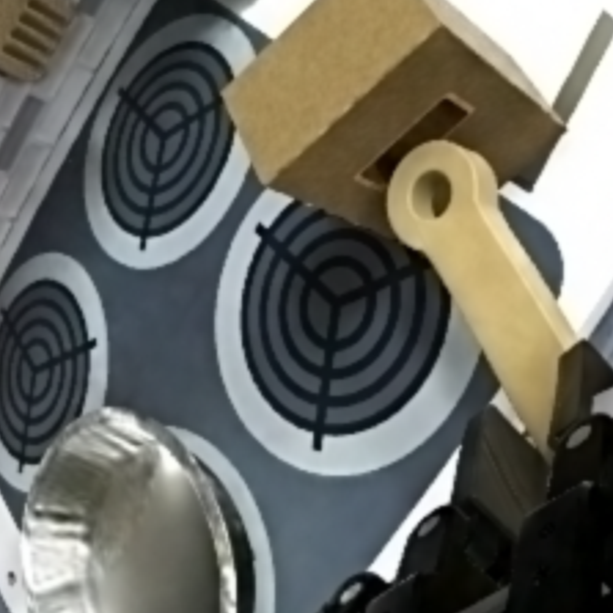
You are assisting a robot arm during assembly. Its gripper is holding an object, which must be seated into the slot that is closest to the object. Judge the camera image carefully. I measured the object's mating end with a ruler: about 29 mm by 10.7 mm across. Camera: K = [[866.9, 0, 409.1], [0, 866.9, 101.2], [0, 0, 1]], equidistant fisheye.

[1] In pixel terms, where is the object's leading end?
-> (416, 158)

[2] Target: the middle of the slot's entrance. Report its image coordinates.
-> (414, 143)

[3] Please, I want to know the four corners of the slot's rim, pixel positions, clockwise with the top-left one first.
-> (357, 174), (445, 96), (470, 113), (385, 187)

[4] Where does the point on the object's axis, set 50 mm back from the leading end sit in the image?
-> (505, 307)

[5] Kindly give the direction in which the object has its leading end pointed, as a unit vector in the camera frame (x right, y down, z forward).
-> [-0.42, -0.67, 0.62]

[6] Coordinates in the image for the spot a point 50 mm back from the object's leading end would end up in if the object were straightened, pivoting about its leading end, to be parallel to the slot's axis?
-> (508, 306)

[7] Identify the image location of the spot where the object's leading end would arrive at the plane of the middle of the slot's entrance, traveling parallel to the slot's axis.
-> (413, 153)

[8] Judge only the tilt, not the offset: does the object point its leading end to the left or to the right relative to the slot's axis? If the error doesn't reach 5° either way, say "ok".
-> ok

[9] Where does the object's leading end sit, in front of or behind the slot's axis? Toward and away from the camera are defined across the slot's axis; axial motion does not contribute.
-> Behind

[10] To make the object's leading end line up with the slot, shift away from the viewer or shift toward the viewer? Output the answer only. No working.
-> Toward

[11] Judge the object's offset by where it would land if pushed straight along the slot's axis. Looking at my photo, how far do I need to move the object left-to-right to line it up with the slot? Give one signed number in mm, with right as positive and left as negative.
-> +2 mm

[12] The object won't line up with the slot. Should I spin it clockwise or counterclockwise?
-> Spin it 6° clockwise.

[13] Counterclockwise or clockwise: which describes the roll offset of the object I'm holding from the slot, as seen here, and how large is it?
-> Counterclockwise, 6°.

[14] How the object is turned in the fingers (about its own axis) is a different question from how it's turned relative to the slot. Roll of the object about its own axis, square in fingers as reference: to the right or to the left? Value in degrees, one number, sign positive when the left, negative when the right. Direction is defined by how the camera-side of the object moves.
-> 4

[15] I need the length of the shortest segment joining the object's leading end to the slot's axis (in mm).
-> 4 mm
